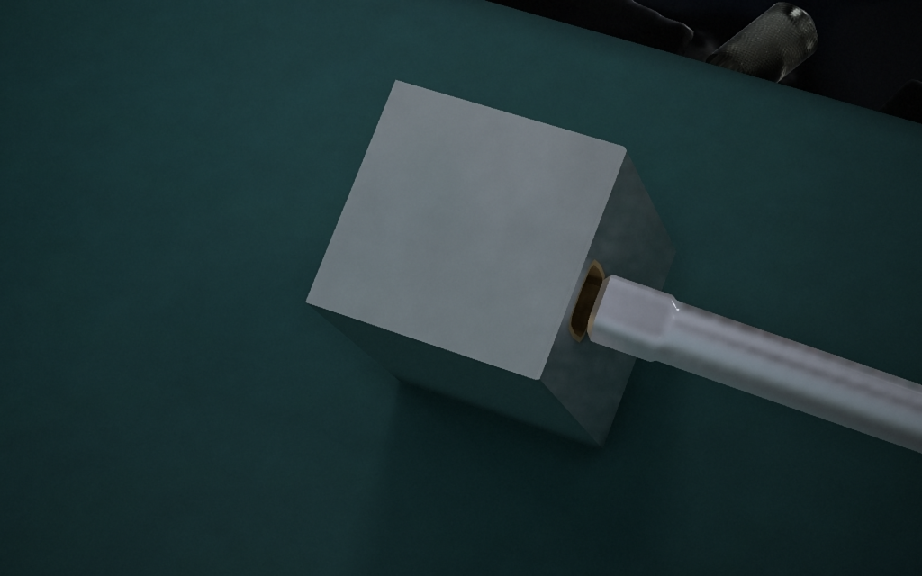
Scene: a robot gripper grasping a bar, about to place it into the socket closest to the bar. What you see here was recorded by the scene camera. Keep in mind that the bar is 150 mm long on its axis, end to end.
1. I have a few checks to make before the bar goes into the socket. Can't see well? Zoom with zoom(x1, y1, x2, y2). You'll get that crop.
zoom(540, 220, 780, 460)
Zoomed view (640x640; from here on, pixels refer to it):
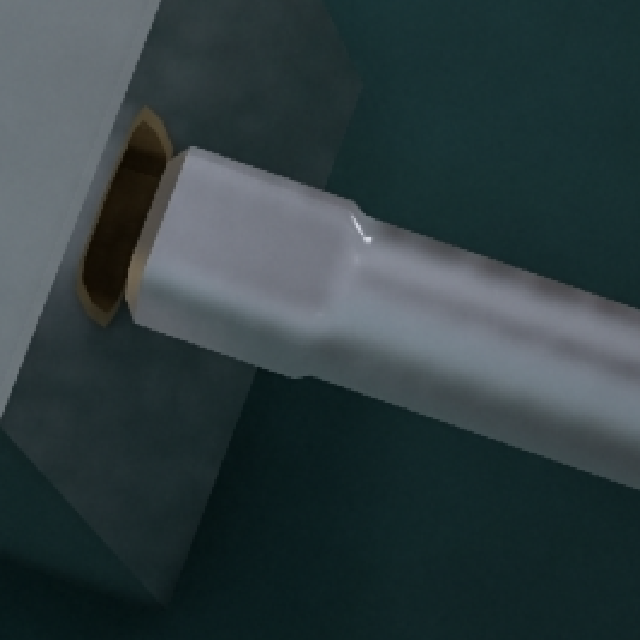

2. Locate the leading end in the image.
[146, 229]

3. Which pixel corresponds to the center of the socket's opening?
[125, 217]

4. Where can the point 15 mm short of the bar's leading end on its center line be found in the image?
[387, 312]

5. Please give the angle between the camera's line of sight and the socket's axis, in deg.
75

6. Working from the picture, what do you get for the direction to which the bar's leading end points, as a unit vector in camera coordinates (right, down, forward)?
[-0.94, -0.33, 0.13]

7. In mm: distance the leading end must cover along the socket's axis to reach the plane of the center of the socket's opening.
1 mm

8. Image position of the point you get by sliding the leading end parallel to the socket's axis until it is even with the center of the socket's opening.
[125, 222]

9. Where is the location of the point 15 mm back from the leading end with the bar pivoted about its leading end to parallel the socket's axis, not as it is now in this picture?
[384, 305]

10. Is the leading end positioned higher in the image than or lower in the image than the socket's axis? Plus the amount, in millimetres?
0 mm

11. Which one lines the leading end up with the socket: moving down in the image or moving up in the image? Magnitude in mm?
0 mm

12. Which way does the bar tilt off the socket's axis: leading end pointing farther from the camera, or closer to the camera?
Closer

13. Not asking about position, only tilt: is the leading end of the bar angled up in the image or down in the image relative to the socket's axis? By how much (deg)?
1° up

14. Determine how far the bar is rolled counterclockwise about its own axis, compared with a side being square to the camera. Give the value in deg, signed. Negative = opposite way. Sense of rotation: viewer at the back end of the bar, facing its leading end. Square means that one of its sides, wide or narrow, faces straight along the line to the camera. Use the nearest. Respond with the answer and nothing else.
-17

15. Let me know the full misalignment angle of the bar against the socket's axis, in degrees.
11
